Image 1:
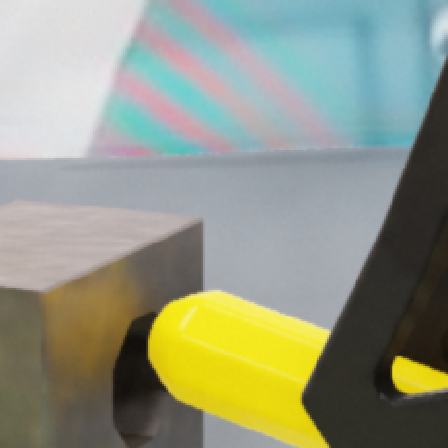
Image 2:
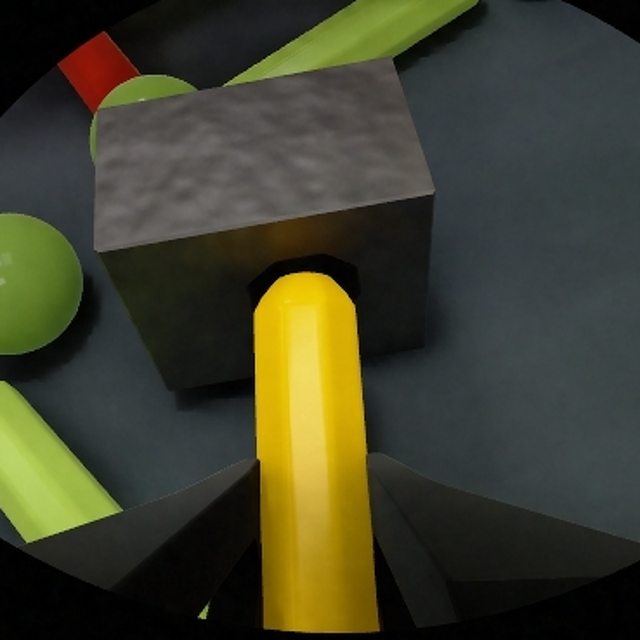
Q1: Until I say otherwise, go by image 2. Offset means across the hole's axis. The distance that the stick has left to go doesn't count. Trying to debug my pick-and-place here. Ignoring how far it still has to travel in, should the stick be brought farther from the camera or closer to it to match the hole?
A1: Farther
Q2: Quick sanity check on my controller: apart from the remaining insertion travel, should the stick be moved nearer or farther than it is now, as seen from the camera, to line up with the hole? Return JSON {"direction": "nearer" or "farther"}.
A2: {"direction": "farther"}
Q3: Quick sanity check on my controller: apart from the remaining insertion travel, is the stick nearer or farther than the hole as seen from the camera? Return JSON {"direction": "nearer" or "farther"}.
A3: {"direction": "nearer"}
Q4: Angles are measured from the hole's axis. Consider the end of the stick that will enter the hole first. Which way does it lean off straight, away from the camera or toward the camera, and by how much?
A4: Toward the camera, 11°
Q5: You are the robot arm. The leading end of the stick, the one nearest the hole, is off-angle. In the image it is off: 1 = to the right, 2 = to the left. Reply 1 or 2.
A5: 1
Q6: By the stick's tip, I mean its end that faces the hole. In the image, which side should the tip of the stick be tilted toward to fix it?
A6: Left
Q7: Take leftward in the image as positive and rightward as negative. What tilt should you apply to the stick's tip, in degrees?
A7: 7°
